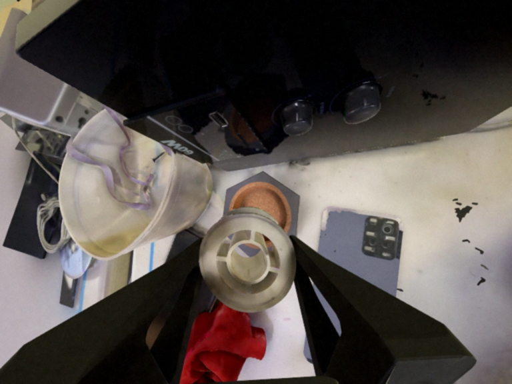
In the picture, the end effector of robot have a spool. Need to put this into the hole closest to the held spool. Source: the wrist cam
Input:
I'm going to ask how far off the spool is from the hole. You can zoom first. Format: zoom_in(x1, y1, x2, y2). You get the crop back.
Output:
zoom_in(180, 130, 380, 330)
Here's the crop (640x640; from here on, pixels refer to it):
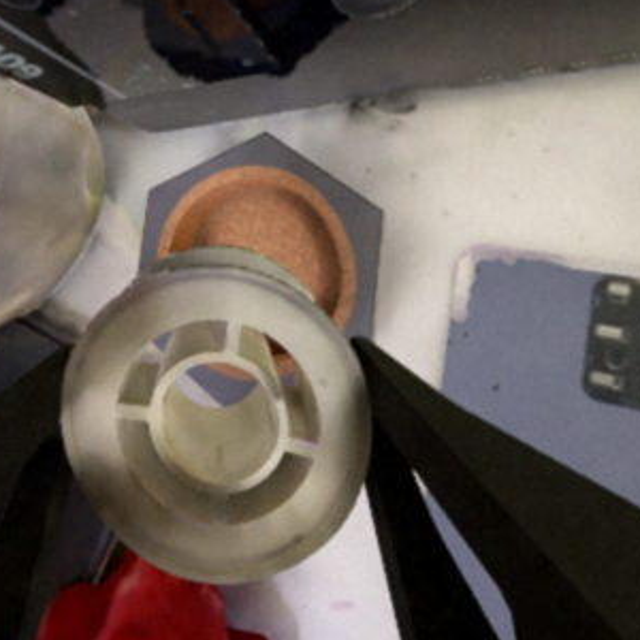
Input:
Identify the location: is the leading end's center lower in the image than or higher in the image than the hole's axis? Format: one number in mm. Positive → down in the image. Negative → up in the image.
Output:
23
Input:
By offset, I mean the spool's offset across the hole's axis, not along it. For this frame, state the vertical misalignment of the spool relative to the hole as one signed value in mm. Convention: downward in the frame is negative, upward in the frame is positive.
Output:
-23 mm
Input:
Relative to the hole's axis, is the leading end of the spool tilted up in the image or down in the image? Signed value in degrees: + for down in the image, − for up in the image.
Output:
-11
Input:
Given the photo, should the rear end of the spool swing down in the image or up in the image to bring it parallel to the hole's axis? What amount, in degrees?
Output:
up, 11°
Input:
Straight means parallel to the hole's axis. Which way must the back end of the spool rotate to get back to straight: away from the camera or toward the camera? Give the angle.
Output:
Away from the camera, 16°
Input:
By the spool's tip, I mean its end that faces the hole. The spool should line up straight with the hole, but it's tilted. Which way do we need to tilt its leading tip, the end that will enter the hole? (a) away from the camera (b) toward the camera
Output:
b
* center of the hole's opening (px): [249, 270]
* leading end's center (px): [218, 365]
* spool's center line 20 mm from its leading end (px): [216, 396]
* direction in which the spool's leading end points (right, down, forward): [-0.03, 0.01, 1.00]
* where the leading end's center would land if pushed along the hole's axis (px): [259, 342]
